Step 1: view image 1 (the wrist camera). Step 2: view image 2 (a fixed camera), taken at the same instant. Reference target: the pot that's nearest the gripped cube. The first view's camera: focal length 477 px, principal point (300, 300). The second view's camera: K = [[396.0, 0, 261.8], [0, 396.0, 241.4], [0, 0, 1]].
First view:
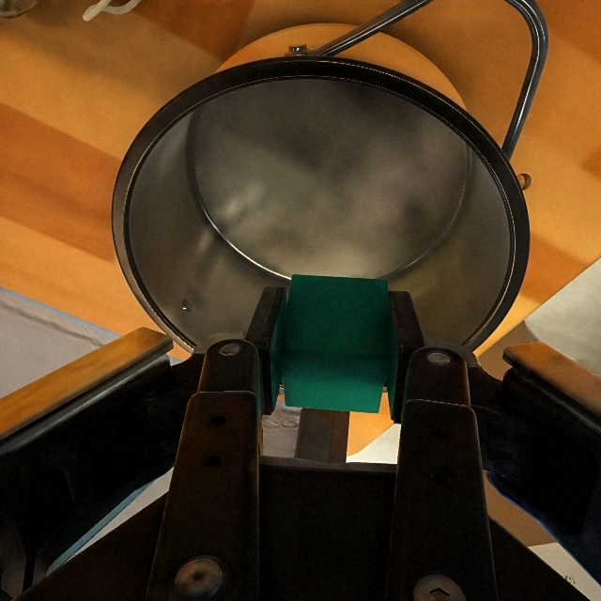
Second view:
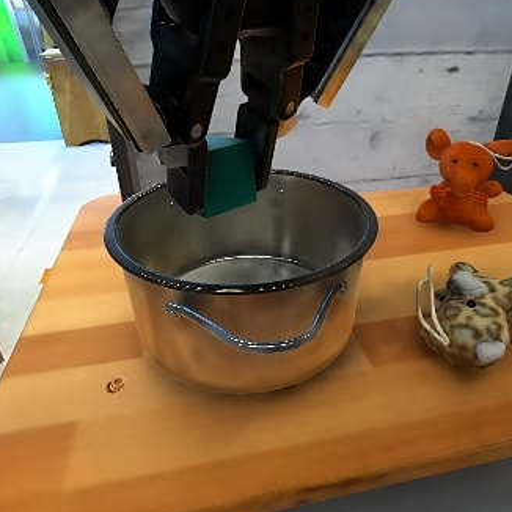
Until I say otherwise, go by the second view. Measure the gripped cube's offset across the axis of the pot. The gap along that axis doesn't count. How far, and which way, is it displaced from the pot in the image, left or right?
12.7 mm left
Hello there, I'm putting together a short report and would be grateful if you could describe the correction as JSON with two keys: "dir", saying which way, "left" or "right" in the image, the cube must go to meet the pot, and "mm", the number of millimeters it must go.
{"dir": "right", "mm": 12.7}
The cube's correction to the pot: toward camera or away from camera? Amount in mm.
Toward camera, 2.8 mm.
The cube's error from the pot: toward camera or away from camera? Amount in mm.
Away from camera, 2.8 mm.
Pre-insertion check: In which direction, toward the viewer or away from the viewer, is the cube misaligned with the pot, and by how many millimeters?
Away from the viewer, 2.8 mm
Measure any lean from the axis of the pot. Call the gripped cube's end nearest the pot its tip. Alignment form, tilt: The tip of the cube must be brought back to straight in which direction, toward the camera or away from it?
The tip must be brought back 5° away from the camera.
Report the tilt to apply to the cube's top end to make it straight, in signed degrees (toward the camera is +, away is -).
+5°
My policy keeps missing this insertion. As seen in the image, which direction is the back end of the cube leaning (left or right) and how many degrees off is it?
Left, 4 degrees
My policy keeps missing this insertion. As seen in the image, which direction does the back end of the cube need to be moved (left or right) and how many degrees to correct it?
Right, 4 degrees
